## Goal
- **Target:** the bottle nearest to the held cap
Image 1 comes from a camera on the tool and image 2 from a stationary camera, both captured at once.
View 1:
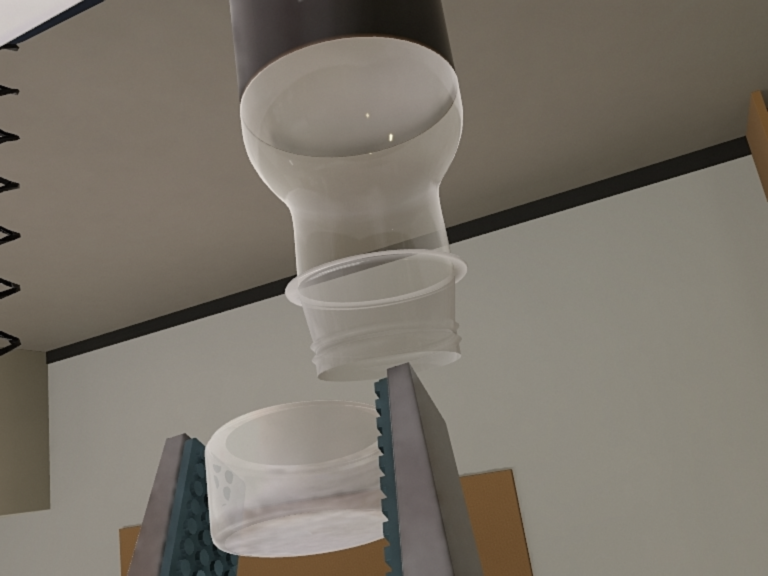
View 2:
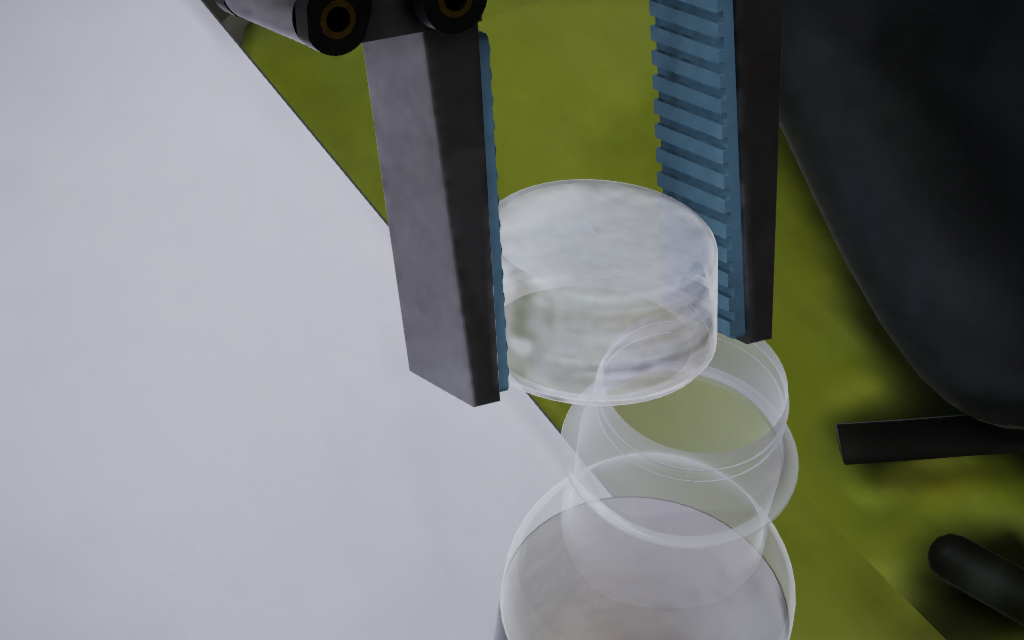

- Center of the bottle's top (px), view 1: (387, 353)
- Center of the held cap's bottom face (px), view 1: (306, 438)
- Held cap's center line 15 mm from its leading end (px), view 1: (311, 508)
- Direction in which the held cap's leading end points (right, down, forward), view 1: [-0.14, -0.83, 0.53]
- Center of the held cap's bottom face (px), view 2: (589, 339)
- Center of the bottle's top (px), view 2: (693, 391)
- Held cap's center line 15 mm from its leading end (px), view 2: (595, 262)
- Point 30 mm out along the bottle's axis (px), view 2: (719, 274)
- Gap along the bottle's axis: 15.5 mm
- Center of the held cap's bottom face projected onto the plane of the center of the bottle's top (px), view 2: (578, 399)
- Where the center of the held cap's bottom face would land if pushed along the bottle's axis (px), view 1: (297, 367)
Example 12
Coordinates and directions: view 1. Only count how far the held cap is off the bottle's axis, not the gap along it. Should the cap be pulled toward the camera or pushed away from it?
pulled
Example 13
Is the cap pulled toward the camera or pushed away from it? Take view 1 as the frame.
pushed
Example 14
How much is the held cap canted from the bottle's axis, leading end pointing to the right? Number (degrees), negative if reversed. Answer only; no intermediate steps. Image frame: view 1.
1
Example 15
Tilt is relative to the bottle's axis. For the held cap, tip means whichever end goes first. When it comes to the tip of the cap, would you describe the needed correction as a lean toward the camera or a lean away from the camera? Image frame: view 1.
Toward
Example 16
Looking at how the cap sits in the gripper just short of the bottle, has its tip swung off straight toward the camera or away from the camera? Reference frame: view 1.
Its tip has swung 17° away from the camera.
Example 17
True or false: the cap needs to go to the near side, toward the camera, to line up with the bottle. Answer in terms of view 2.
False
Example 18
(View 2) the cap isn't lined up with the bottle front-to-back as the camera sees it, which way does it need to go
back, away from the camera
